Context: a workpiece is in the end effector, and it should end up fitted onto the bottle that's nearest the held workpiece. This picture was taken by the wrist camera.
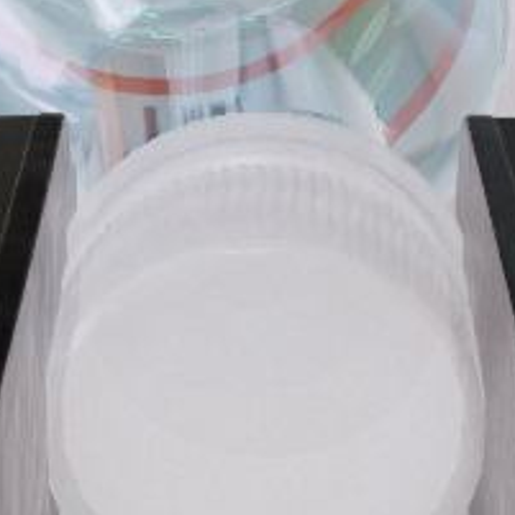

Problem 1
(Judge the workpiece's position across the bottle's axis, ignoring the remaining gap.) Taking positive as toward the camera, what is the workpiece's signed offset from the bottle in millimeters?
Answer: +1.5 mm

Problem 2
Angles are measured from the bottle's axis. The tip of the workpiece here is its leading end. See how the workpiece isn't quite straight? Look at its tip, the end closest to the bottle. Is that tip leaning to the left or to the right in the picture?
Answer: Right

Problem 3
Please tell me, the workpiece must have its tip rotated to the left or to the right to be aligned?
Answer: To the left.

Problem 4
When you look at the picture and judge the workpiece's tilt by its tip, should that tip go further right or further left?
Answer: The tip should go further left.

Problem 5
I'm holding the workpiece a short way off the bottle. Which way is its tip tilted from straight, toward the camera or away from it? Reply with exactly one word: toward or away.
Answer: away

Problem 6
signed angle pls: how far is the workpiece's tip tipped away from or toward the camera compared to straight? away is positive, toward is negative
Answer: +2°
